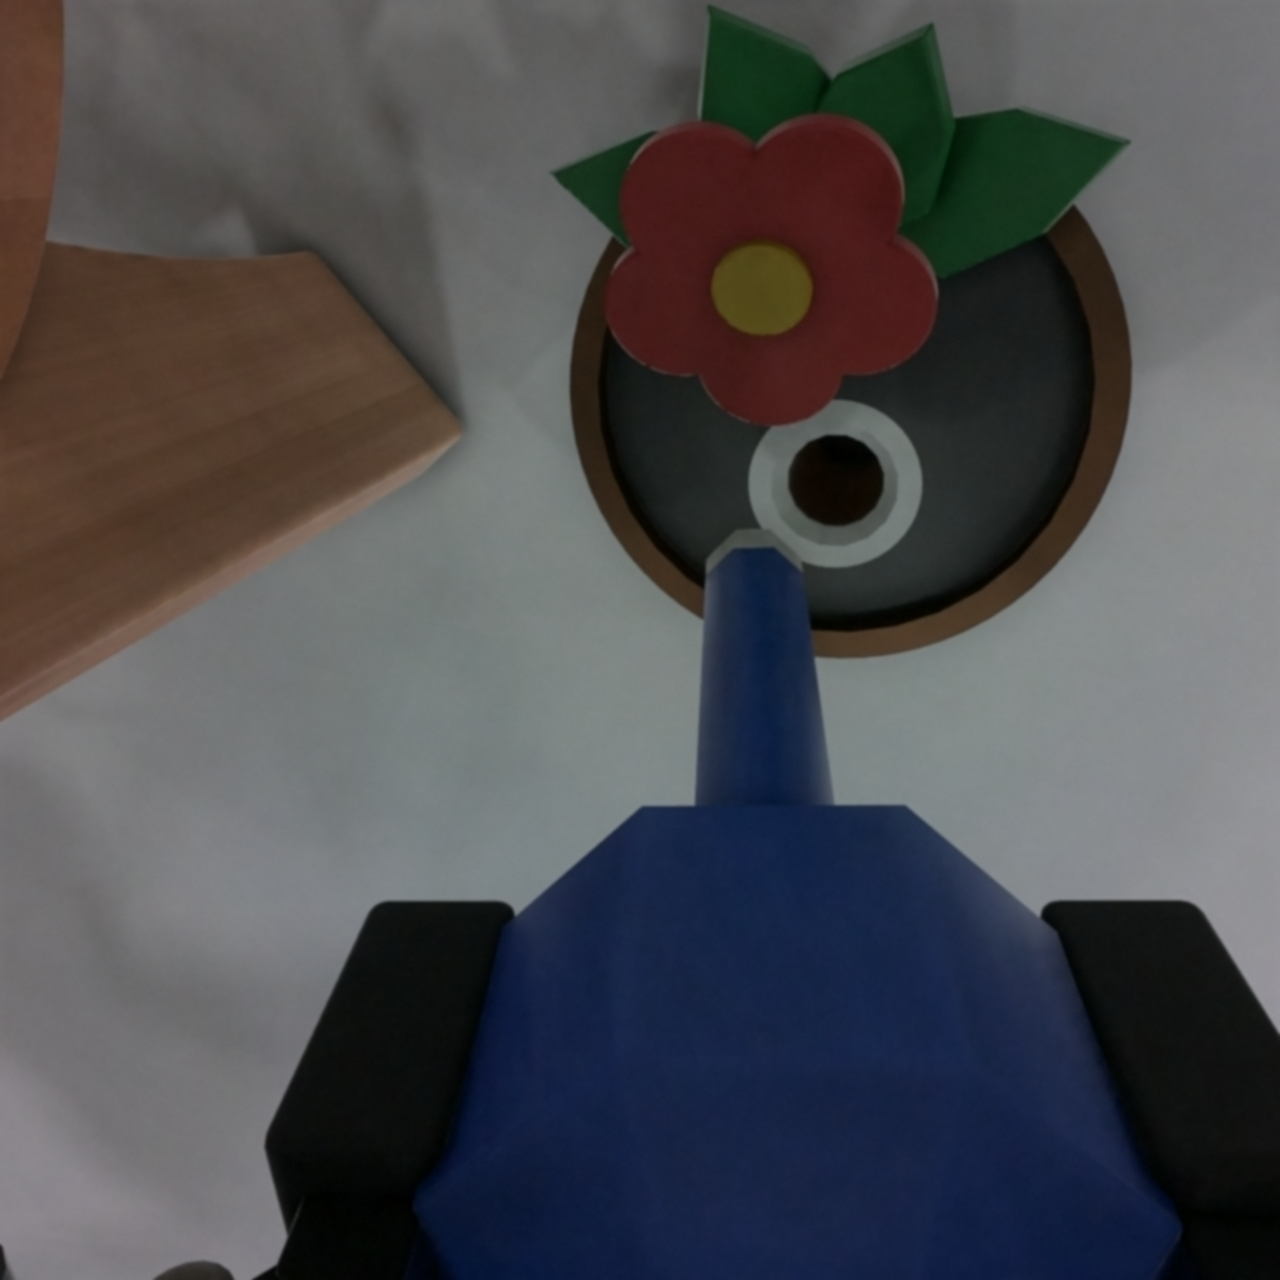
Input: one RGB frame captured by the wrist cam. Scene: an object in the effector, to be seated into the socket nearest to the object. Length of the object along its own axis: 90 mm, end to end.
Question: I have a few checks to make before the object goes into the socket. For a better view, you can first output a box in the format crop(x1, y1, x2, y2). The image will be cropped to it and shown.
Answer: crop(590, 360, 980, 750)
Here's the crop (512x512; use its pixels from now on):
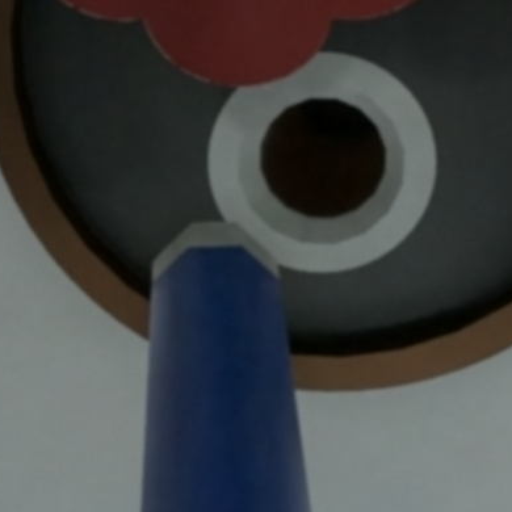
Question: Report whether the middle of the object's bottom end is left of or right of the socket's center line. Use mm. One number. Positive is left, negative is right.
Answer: 5.0
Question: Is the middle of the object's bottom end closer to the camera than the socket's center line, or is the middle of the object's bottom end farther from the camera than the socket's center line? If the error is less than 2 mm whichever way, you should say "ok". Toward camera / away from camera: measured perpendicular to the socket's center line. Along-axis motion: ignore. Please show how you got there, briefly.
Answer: Leading end at (214, 268), socket at (319, 165)
Gap along the axis ≈ 25.3 mm
Pushed straight in, it lands at (255, 185)
Its miss has a component of 43.7 px farther from the camera
Scale that way ≈ 9.89 px/mm
Offset = 43.7 / 9.89 = 4.4 mm
So: farther
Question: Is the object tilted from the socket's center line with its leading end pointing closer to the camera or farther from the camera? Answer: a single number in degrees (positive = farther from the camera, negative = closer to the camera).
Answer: -1
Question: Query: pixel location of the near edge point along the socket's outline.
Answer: (351, 94)
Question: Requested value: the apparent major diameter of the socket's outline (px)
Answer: 156 px
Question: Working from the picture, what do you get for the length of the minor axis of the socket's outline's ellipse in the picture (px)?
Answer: 149 px
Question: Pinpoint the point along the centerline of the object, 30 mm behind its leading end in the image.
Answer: (222, 454)
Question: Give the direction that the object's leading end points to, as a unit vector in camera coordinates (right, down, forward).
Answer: [0.07, -0.47, 0.88]
